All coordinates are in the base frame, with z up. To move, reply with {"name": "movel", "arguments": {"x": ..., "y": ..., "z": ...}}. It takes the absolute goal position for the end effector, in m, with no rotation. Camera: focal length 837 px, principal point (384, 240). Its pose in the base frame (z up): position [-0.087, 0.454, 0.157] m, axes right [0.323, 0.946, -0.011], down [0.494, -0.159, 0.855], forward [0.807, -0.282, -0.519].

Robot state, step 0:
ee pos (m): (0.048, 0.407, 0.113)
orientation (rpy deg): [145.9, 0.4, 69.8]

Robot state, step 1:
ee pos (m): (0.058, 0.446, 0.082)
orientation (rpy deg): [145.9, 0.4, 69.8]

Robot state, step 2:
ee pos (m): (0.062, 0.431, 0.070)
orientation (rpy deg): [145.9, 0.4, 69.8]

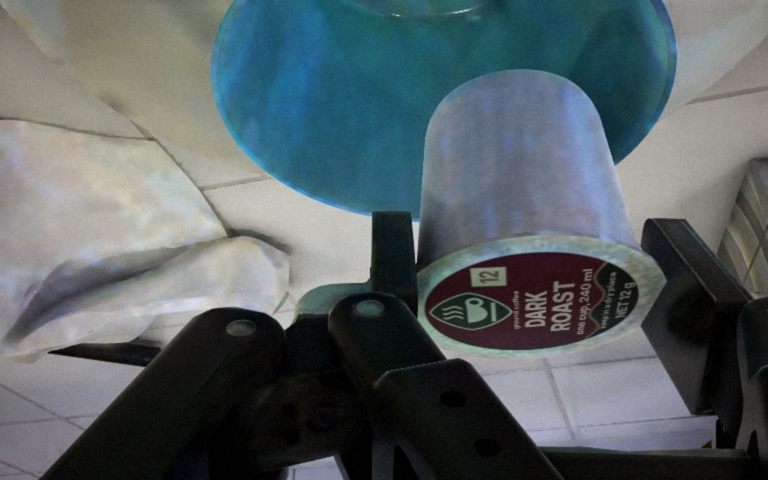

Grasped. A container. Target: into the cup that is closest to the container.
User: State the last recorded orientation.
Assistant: [145.9, 0.4, 69.8]
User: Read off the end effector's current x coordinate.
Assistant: 0.062 m
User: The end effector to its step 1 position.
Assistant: {"name": "movel", "arguments": {"x": 0.058, "y": 0.446, "z": 0.082}}
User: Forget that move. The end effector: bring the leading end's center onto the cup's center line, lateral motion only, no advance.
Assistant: {"name": "movel", "arguments": {"x": 0.052, "y": 0.418, "z": 0.070}}
